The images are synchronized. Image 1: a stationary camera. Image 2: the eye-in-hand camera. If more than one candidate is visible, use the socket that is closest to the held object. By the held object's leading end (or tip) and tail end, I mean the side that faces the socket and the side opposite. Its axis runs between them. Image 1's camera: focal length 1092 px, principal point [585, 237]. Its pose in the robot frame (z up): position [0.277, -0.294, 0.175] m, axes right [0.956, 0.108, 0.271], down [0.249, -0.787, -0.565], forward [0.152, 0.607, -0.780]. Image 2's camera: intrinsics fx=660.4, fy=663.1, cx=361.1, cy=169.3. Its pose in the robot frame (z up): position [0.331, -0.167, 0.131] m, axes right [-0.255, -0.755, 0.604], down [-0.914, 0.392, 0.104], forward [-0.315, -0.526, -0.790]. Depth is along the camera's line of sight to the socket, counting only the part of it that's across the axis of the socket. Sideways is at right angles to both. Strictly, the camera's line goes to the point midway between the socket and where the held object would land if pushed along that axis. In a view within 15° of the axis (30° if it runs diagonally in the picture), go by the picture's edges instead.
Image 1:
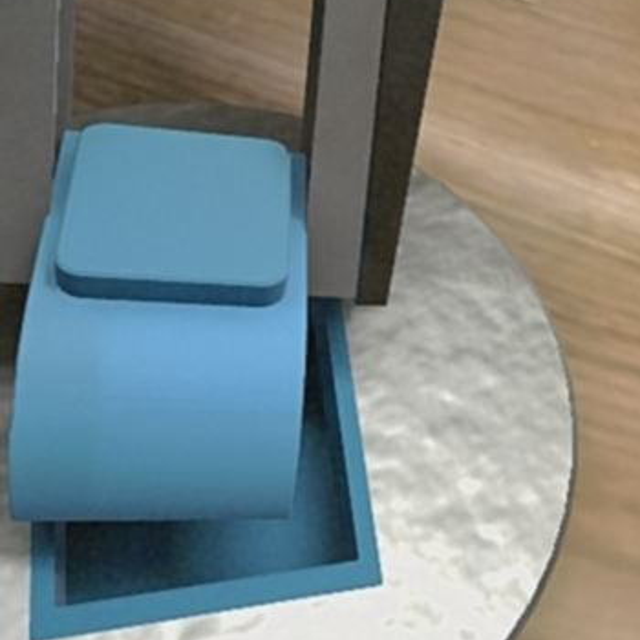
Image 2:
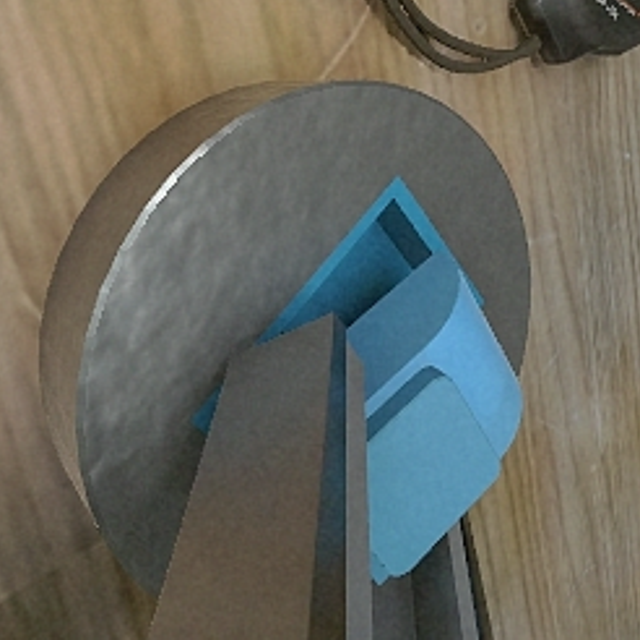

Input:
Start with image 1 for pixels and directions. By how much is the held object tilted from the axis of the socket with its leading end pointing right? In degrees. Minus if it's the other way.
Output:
-3
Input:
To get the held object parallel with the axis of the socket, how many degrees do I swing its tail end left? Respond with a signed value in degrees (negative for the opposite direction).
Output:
3
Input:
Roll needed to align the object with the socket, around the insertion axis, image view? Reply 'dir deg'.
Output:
ccw 7
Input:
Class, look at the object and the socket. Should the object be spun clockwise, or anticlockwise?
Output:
anticlockwise
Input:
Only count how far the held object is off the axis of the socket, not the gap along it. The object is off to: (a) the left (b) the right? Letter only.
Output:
a
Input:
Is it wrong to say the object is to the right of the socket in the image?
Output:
Yes
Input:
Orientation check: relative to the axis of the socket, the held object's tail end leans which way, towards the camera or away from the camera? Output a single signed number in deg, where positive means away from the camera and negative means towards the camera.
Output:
9
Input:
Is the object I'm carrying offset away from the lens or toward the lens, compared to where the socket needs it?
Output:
It's offset away from the lens.
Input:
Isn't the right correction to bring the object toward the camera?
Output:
Yes
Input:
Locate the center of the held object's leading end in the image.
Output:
[171, 363]
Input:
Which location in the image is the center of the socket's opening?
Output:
[201, 397]
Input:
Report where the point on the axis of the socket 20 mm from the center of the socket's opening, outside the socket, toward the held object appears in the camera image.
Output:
[200, 326]
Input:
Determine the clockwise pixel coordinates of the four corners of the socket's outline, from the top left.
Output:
[56, 248], [314, 235], [359, 560], [54, 607]
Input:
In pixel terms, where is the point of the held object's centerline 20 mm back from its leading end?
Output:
[176, 265]
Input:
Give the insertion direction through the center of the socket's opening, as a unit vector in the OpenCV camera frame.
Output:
[-0.27, 0.56, 0.78]
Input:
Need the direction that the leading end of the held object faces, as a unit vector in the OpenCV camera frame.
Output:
[-0.29, 0.68, 0.67]
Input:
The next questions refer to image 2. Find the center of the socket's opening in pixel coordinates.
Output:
[360, 351]
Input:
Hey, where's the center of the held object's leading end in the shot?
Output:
[385, 382]
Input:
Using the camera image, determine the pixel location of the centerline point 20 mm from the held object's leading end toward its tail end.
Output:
[444, 433]
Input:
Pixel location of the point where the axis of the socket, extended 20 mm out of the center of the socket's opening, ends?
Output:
[426, 387]
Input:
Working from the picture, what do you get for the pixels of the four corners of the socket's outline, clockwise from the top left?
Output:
[393, 197], [470, 307], [327, 509], [215, 411]
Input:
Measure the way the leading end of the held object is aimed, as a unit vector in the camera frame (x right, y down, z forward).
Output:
[-0.48, -0.16, 0.86]
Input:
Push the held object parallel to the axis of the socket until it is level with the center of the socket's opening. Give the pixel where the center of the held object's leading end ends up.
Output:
[363, 370]
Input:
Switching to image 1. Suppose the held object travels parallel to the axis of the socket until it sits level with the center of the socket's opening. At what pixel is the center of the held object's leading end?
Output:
[172, 387]
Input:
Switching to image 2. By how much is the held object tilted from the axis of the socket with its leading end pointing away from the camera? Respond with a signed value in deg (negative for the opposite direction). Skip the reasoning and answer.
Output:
5
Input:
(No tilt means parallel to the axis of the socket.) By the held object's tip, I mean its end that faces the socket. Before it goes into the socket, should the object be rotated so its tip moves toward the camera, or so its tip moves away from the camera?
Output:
It should be rotated so its tip moves toward the camera.
